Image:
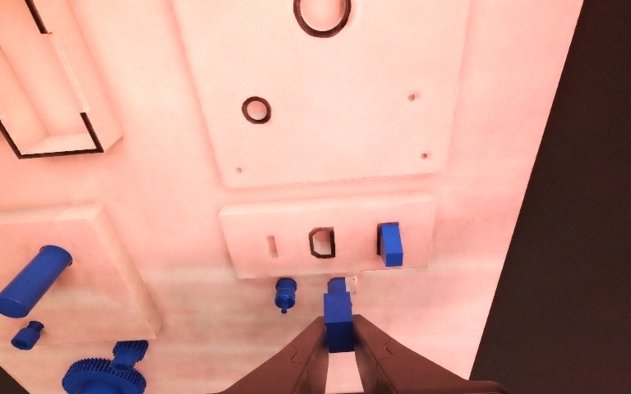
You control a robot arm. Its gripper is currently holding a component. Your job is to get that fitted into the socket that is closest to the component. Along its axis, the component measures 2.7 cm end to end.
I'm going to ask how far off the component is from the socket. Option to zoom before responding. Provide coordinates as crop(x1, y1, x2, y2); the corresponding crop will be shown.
crop(240, 190, 420, 370)
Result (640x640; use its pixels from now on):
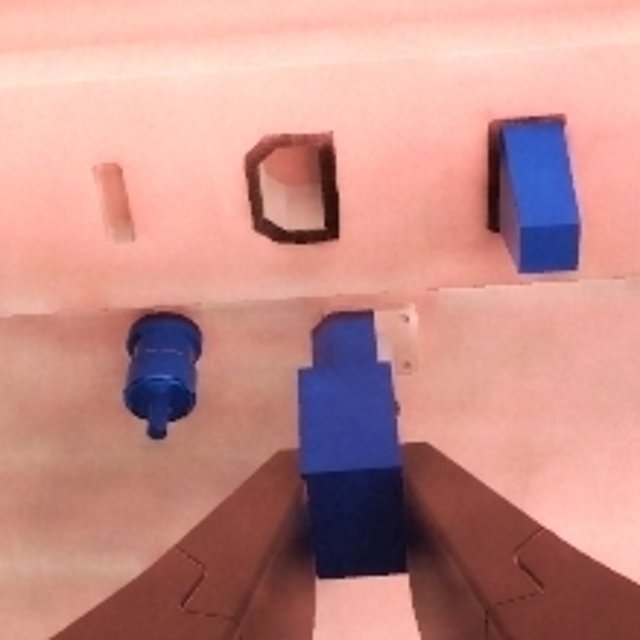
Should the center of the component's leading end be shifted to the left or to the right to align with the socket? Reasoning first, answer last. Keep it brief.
Leading end at [346, 355], socket at [291, 191]
Gap along the axis ≈ 31.2 mm
Pushed straight in, it lands at [335, 205]
Its miss has a component of 43.4 px to the right
Scale that way ≈ 6.23 px/mm
Offset = 43.4 / 6.23 = 7.0 mm
Final answer: Left
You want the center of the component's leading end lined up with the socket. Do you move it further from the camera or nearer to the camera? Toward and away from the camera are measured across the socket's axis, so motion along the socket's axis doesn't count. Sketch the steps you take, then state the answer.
Leading end at [346, 355], socket at [291, 191]
Gap along the axis ≈ 31.2 mm
Pushed straight in, it lands at [335, 205]
Its miss has a component of 15.9 px further from the camera
Scale that way ≈ 4.67 px/mm
Offset = 15.9 / 4.67 = 3.4 mm
Final answer: Nearer
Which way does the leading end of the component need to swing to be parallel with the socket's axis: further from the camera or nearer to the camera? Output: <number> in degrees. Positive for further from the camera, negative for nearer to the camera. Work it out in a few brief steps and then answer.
If it were straight, the component would be seen about 49° from end-on
It's seen about 48° from end-on
Its tail end leans 49 - 48 = 1° nearer to the camera, so its leading end points further from the camera
Final answer: -1
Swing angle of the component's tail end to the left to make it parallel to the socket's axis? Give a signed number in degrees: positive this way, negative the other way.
0
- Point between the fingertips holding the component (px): [364, 469]
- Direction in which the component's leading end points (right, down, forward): [0.00, -0.54, 0.84]
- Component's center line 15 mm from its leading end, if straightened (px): [352, 445]
